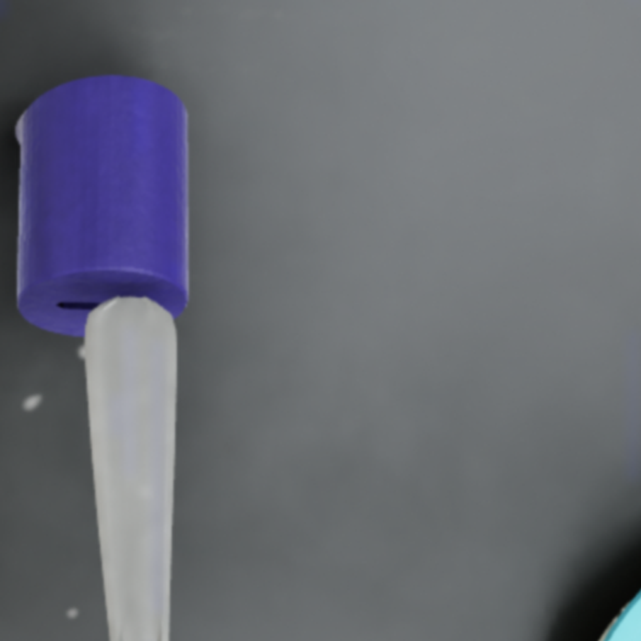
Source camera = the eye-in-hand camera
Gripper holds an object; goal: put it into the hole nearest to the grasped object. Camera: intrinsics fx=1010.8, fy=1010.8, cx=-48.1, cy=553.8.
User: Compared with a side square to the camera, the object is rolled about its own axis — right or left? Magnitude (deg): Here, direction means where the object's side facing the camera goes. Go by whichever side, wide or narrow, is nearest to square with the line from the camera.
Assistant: right, 11 degrees
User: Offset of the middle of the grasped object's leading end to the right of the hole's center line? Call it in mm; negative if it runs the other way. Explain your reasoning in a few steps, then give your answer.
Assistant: Leading end at (129, 298), hole at (101, 306)
Gap along the axis ≈ 2.9 mm
Pushed straight in, it lands at (129, 282)
Its miss has a component of 28.1 px right
Scale that way ≈ 5.62 px/mm
Offset = 28.1 / 5.62 = 5.0 mm
So: +5.0
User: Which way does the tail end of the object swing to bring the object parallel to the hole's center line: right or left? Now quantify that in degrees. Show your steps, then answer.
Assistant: Leading end at (129, 298)
50 mm back along its center line: (136, 581)
If it were straight, that would be at (127, 582)
The difference has a component of 8.3 px right
At about 6.12 px/mm, that's 8.3 / 6.12 = 1.4 mm
Its tail end leans asin(1.4 / 50) = 2° that way, so its leading end points left
So: left, 2 degrees
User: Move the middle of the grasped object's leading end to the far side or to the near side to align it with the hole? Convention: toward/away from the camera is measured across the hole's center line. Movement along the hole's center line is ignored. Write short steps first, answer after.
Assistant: Leading end at (129, 298), hole at (101, 306)
Gap along the axis ≈ 2.9 mm
Pushed straight in, it lands at (129, 282)
Its miss has a component of 22.8 px to the near side
Scale that way ≈ 2.28 px/mm
Offset = 22.8 / 2.28 = 10.0 mm
So: far side
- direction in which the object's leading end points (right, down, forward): [0.01, -0.98, 0.19]
